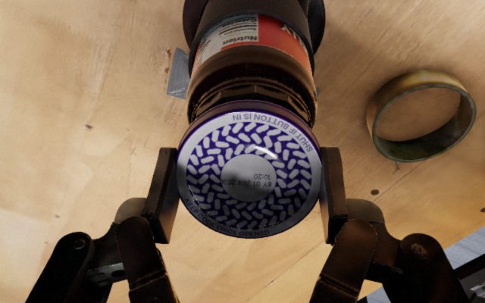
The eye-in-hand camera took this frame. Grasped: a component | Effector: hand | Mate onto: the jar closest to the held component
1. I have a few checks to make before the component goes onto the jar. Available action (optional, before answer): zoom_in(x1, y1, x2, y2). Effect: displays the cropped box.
zoom_in(130, 20, 370, 260)
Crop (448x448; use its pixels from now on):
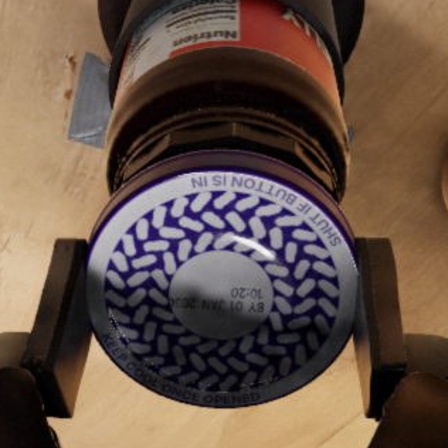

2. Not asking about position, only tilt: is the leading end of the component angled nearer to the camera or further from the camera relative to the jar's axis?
further

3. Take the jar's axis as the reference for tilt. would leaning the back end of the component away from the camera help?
yes

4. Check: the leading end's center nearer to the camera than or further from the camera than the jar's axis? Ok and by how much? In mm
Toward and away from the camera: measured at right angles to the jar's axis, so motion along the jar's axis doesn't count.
nearer, 0.8 mm

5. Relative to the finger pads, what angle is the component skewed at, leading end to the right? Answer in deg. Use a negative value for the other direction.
0

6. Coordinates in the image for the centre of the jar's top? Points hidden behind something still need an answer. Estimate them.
(225, 231)

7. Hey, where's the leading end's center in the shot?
(221, 279)

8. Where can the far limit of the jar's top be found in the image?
(223, 308)

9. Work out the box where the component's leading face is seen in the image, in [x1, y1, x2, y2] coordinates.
[85, 149, 360, 387]

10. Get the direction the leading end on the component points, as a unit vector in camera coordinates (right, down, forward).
[0.04, -0.45, 0.89]

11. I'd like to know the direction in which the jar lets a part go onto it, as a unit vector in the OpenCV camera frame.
[0.03, -0.67, 0.74]

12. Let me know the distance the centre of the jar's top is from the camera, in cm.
18.1 cm

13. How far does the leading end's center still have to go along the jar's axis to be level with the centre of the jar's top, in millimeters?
18.3 mm

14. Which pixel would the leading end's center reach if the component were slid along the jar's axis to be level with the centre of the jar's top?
(222, 229)
